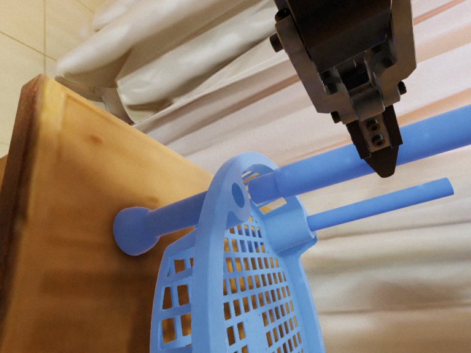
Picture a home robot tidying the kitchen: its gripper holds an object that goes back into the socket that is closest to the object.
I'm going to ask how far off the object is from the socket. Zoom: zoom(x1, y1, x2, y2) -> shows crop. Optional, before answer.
zoom(180, 100, 340, 260)
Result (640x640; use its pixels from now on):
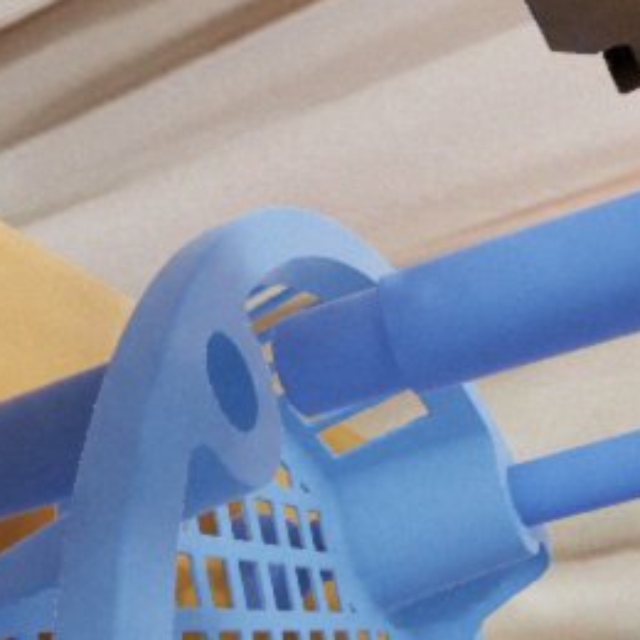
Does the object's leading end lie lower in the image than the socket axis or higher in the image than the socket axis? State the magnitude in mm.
lower, 1 mm
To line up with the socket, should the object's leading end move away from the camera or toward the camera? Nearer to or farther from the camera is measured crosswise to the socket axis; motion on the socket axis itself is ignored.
away
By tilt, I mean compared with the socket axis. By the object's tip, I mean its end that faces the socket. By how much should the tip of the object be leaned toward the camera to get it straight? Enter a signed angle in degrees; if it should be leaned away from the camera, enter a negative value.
-3°
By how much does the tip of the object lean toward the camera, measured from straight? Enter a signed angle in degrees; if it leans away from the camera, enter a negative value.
3°
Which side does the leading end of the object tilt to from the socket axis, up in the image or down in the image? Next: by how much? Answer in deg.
up, 1 degree
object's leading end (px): (290, 369)
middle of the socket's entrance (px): (232, 381)
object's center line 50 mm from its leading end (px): (579, 280)
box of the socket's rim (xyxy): [206, 332, 257, 431]
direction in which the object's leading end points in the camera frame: [-0.89, 0.30, 0.33]
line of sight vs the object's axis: 73 degrees
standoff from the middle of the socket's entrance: 12 mm
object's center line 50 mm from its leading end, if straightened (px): (575, 273)
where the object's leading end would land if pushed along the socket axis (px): (228, 390)
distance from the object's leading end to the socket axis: 3 mm
